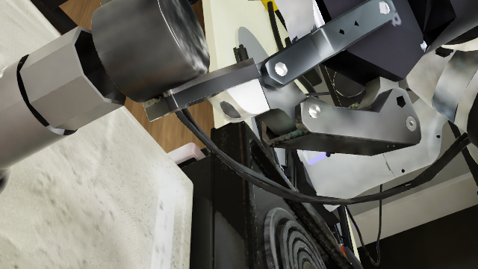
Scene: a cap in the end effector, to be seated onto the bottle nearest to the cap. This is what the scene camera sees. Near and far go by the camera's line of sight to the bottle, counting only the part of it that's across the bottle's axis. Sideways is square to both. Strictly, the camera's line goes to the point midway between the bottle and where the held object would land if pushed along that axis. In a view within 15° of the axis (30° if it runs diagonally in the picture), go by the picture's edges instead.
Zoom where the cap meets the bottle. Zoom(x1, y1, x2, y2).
zoom(20, 0, 230, 210)
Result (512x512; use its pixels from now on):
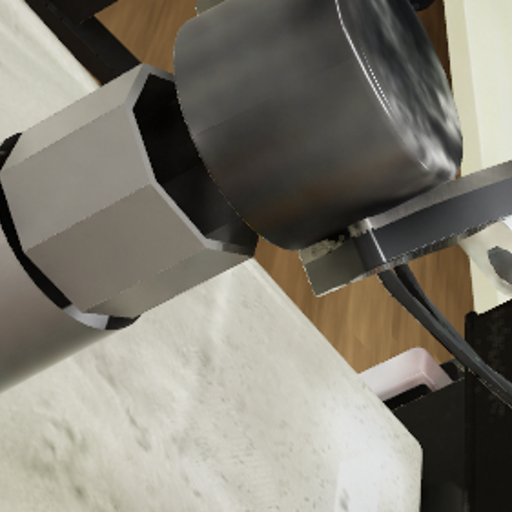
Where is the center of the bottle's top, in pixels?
(199, 161)
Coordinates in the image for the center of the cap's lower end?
(248, 136)
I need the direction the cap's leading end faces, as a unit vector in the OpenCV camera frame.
[-0.89, 0.36, 0.27]
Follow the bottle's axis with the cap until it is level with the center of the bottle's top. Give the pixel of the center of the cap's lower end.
(210, 156)
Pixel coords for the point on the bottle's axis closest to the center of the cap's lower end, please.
(237, 140)
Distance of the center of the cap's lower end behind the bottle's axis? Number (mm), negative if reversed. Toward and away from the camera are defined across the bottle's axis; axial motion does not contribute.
+4
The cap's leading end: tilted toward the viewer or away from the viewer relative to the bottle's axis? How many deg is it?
toward, 1°
